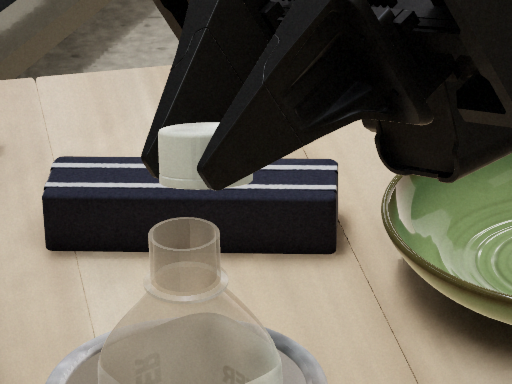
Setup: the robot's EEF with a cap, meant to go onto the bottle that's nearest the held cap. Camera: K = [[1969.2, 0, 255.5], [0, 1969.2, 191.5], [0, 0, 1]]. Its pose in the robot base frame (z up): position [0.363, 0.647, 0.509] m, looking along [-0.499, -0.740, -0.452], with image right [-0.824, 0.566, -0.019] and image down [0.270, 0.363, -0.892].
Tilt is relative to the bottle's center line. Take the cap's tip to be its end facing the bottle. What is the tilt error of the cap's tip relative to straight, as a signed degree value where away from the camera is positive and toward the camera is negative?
-17.6°
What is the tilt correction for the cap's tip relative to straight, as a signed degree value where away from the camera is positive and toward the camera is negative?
+17.6°
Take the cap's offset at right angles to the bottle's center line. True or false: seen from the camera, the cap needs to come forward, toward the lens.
True
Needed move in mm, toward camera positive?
7 mm
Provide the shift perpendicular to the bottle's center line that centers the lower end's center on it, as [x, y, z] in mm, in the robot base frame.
[10.9, 1.7, 0.0]
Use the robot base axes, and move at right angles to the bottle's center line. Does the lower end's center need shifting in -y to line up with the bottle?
no
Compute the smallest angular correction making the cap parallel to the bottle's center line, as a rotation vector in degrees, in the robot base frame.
[-15, 10, 0]
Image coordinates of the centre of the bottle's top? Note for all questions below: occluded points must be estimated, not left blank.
[183, 233]
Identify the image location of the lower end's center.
[206, 182]
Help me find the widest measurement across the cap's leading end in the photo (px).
93 px
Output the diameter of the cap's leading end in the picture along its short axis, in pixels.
14 px
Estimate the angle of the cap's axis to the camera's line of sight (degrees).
81.0°
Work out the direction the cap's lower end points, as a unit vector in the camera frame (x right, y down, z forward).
[0.03, 0.99, 0.16]
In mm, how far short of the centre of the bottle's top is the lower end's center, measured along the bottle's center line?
16 mm
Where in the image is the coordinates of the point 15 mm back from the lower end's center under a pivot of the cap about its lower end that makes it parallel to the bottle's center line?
[204, 143]
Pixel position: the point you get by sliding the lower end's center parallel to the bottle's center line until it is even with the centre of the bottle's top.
[207, 223]
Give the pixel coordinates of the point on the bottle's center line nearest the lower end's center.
[182, 192]
